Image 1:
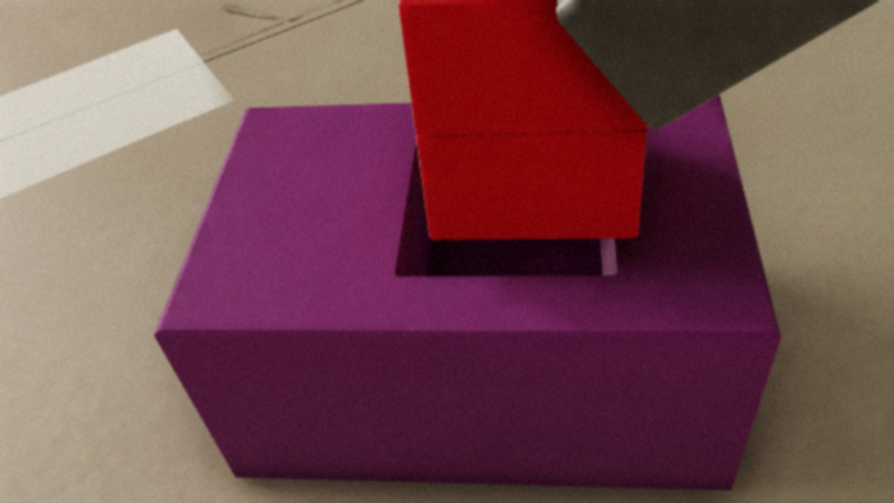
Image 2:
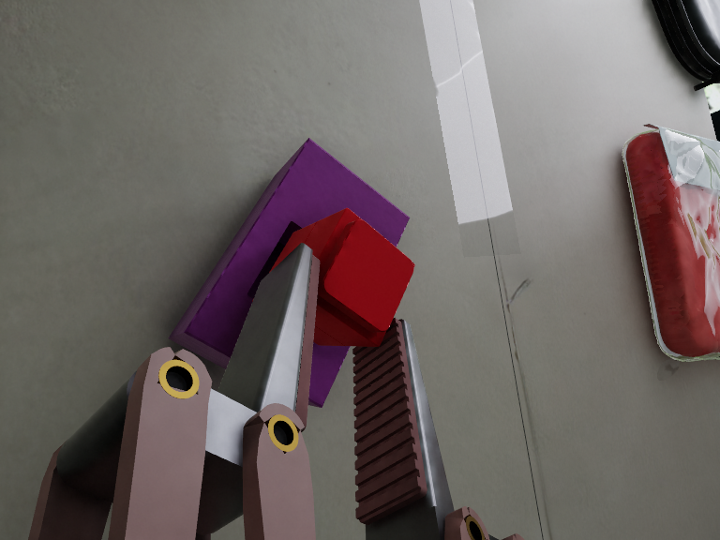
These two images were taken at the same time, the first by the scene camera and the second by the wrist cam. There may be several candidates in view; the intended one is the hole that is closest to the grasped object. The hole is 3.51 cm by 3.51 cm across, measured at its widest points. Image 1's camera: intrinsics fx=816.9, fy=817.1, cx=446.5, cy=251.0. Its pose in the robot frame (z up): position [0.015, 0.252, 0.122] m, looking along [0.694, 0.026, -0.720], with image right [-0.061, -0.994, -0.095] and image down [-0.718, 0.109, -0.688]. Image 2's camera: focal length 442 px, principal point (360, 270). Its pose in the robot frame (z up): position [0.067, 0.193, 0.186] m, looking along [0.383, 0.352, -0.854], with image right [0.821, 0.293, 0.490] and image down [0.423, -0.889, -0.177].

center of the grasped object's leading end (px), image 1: (533, 177)
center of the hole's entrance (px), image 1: (507, 199)
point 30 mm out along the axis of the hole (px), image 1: (498, 48)
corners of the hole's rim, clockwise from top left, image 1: (416, 137), (605, 132), (617, 275), (394, 276)
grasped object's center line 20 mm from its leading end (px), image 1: (530, 70)
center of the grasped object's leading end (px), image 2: (306, 288)
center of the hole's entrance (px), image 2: (307, 280)
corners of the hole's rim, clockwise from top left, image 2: (291, 220), (359, 268), (323, 341), (246, 294)
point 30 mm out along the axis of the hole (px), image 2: (341, 266)
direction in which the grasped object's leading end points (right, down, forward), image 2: [-0.56, 0.13, 0.82]
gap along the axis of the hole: 4.8 mm
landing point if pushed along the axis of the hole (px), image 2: (302, 290)
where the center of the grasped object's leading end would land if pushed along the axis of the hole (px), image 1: (534, 198)

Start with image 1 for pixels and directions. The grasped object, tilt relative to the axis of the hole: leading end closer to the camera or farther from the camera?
closer

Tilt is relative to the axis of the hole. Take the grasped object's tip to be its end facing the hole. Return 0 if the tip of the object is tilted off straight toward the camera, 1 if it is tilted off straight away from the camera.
0

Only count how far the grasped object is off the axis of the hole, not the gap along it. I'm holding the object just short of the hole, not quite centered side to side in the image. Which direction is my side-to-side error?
Rightward.

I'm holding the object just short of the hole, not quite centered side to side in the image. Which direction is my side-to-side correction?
Leftward.

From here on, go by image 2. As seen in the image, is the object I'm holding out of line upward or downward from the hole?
downward

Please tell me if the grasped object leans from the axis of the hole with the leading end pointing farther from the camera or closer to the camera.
closer

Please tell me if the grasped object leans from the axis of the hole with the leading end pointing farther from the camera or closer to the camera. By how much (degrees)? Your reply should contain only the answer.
3° closer
